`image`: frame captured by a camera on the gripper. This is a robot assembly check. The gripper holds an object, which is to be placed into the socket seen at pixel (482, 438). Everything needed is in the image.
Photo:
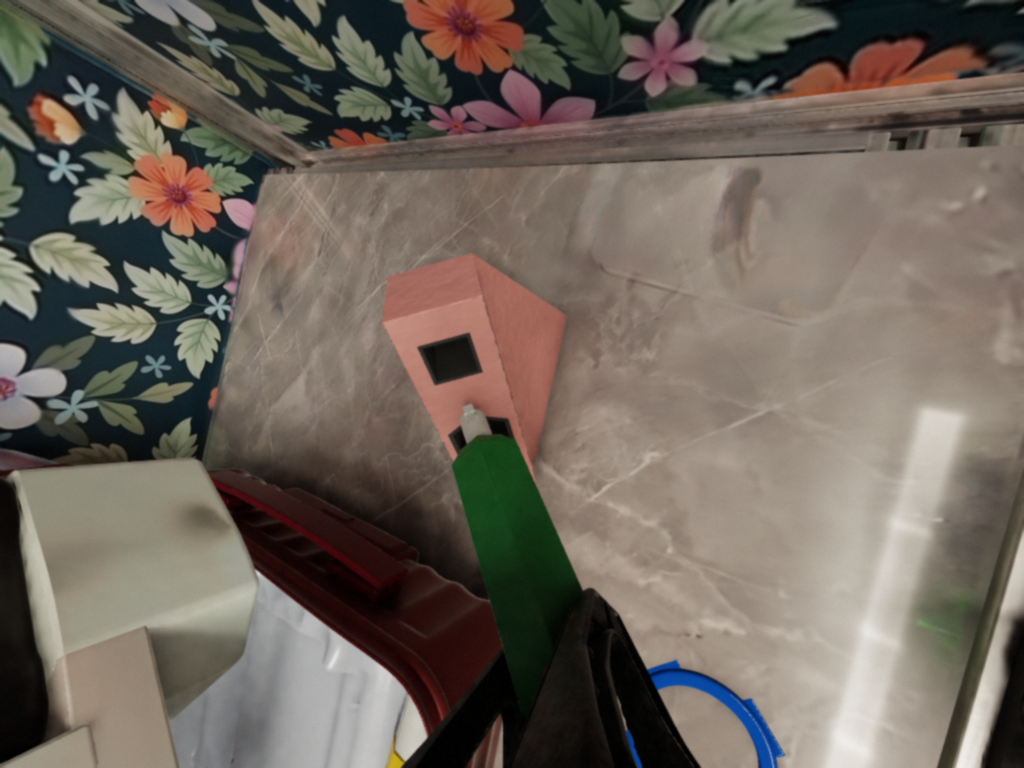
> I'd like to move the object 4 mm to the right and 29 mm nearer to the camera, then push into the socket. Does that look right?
No. That move goes the wrong way. Swing the object's rear end 8.9 degrees to the left and 3.2 degrees nearer to the camera, pivoting on its leading end. Move the object 4 mm to the right and 29 mm further from the camera. Then guide it straight in.
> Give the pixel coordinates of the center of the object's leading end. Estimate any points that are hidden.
[472, 418]
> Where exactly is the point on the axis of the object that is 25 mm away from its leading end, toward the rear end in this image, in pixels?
[487, 460]
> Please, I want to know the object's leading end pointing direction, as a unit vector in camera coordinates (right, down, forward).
[-0.33, -0.66, 0.68]
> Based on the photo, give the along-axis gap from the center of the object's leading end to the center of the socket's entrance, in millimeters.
12 mm
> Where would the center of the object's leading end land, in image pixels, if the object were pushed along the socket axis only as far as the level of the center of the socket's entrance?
[469, 400]
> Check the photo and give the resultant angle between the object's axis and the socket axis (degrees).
9.5 degrees
